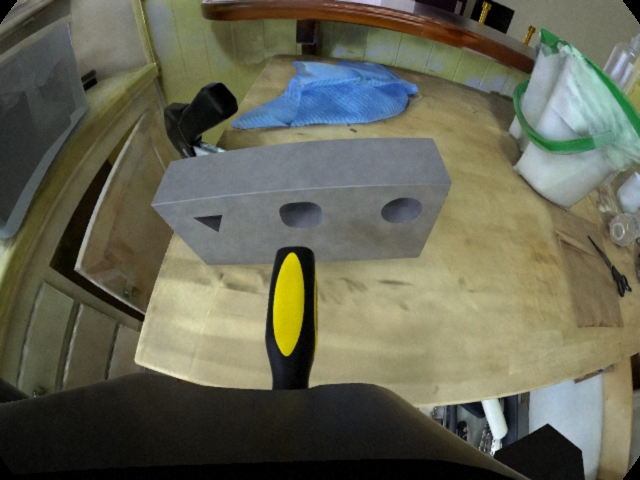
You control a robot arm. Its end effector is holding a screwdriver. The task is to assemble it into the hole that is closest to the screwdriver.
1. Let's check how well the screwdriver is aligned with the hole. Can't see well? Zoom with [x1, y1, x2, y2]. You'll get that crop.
[170, 100, 500, 430]
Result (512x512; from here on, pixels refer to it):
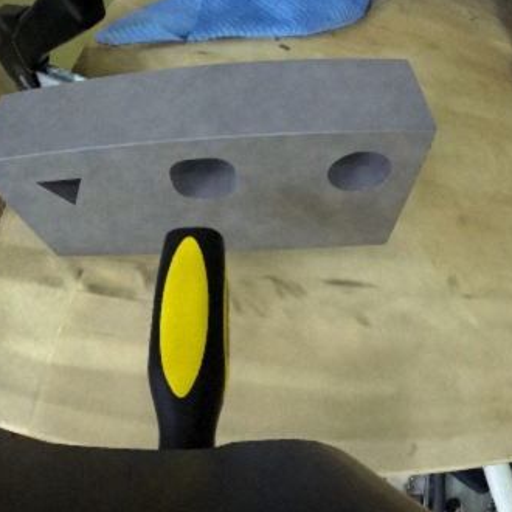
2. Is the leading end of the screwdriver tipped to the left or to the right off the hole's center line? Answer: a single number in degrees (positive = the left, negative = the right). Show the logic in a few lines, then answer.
Leading end at (196, 236)
50 mm back along its center line: (189, 367)
If it were straight, that would be at (190, 367)
The difference has a component of 0.8 px to the left
At about 2.98 px/mm, that's 0.8 / 2.98 = 0.3 mm
Its tail end leans asin(0.3 / 50) = 0° that way
=> 0
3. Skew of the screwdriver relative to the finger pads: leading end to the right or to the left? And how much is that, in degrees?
3° right
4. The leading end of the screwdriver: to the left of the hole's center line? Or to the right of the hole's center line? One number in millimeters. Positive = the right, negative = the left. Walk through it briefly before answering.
Leading end at (196, 236), hole at (204, 179)
Gap along the axis ≈ 28.9 mm
Pushed straight in, it lands at (199, 175)
Its miss has a component of 4.8 px to the left
Scale that way ≈ 2.37 px/mm
Offset = 4.8 / 2.37 = 2.0 mm
=> -2.0
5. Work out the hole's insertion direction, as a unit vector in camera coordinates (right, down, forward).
[0.00, -0.86, 0.51]
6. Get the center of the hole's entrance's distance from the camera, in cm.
17.6 cm
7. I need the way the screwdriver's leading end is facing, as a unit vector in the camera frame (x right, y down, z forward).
[0.01, -0.86, 0.52]
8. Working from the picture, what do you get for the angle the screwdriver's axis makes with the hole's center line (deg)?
0
